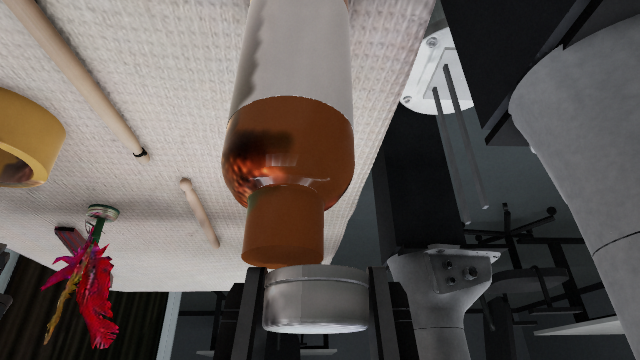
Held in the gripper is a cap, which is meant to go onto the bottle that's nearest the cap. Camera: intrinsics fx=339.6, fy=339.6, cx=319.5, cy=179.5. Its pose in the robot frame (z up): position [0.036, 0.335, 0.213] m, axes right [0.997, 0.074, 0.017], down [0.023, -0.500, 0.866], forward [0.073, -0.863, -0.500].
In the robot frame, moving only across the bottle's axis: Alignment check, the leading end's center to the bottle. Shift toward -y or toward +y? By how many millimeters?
-y, 4 mm
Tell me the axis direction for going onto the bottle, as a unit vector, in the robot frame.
[0.00, 0.00, -1.00]
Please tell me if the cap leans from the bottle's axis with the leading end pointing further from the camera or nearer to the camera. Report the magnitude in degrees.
Nearer, 1°
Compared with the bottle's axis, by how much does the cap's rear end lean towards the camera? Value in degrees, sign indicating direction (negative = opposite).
-1
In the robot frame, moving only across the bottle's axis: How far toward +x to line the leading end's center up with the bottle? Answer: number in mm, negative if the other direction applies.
-14
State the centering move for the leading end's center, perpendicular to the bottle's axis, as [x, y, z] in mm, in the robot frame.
[-13.9, -4.1, 0.0]
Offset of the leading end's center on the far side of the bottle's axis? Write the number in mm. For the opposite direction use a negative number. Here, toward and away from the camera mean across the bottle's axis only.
-4
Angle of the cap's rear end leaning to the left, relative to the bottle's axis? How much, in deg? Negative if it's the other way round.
1
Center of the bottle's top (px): [282, 258]
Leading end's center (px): [317, 277]
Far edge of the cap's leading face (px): [314, 287]
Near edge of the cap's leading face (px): [319, 263]
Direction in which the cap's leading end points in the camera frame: [0.00, -0.88, 0.48]
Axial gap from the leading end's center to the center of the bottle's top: 9 mm
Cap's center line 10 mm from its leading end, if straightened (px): [317, 303]
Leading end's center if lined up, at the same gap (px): [282, 279]
